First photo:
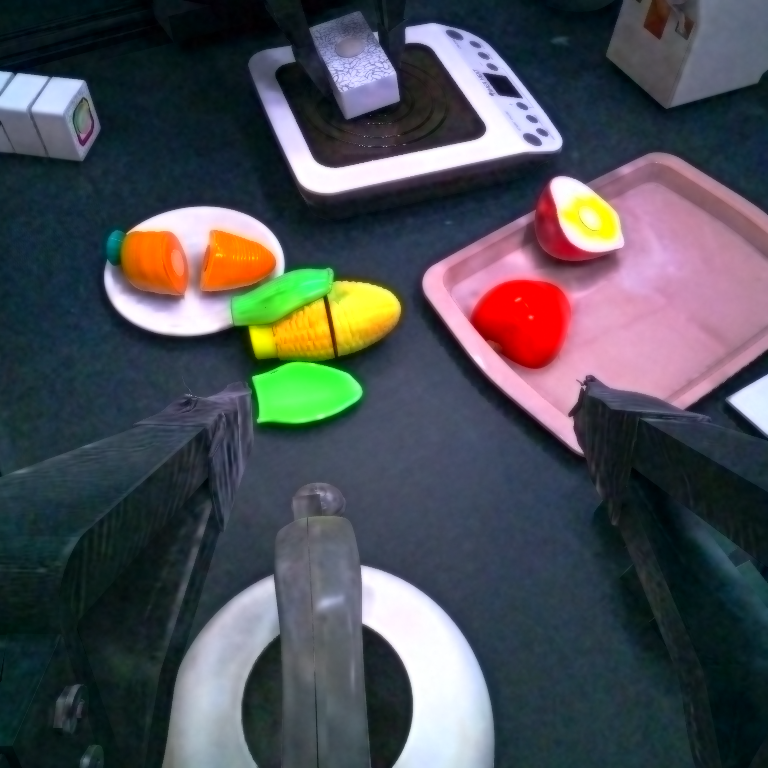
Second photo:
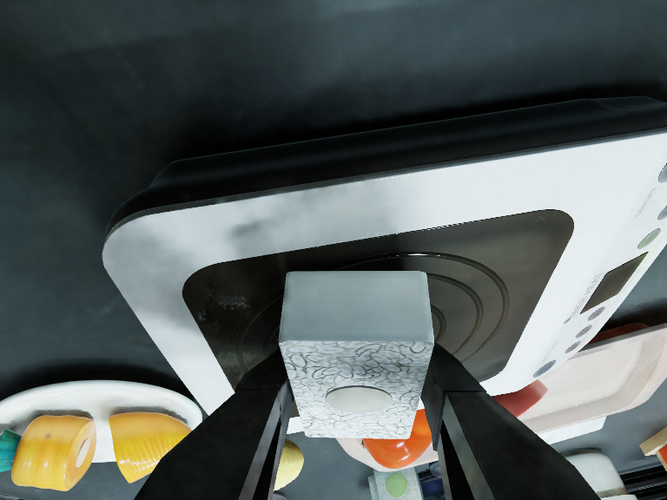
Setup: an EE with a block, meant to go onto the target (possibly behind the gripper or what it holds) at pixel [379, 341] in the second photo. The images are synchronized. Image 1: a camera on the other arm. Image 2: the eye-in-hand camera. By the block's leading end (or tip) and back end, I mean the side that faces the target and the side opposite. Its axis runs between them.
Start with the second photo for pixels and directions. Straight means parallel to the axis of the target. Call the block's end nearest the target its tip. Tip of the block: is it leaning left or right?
Right.

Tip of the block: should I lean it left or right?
Left.

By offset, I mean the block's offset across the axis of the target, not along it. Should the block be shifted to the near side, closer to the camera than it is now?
No

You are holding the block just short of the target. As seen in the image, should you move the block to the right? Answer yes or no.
Yes

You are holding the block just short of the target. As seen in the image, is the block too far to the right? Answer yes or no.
No
